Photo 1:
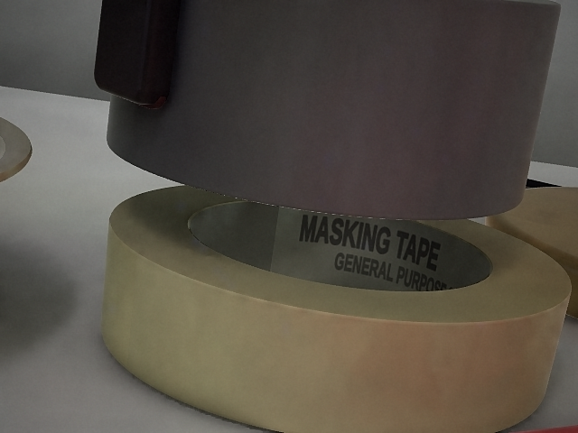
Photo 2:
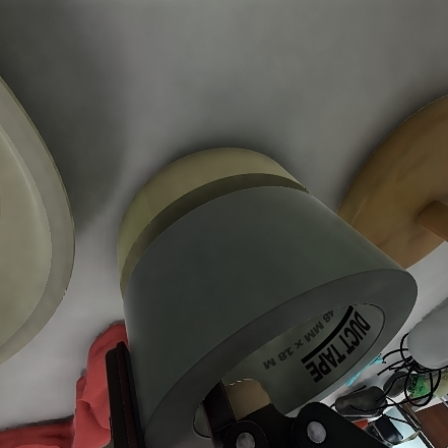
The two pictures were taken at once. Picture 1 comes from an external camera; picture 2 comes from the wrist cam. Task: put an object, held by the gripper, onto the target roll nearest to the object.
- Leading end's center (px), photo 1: (315, 163)
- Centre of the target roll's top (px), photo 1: (340, 238)
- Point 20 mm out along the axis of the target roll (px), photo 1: (351, 160)
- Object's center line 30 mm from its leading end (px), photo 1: (332, 42)
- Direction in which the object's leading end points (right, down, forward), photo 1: [-0.14, 0.96, 0.25]
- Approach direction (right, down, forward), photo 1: [-0.13, 0.96, 0.24]
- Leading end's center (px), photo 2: (242, 285)
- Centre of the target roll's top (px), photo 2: (235, 272)
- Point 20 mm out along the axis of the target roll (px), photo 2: (250, 299)
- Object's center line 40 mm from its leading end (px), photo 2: (285, 361)
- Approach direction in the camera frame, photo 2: [-0.41, -0.60, 0.69]
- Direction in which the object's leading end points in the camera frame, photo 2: [-0.41, -0.60, 0.68]
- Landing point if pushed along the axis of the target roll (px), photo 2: (228, 262)
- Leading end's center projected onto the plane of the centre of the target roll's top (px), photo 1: (305, 229)
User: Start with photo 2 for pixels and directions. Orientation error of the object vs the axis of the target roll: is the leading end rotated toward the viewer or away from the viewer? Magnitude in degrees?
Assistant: 0°
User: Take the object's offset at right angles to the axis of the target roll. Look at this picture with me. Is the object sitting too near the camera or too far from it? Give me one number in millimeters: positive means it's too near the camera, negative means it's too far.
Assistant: +9.8 mm
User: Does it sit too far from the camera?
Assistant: No.
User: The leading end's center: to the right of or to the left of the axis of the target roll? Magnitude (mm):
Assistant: Left, 0.3 mm
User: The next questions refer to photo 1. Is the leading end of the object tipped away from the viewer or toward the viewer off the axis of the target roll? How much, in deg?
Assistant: 0°
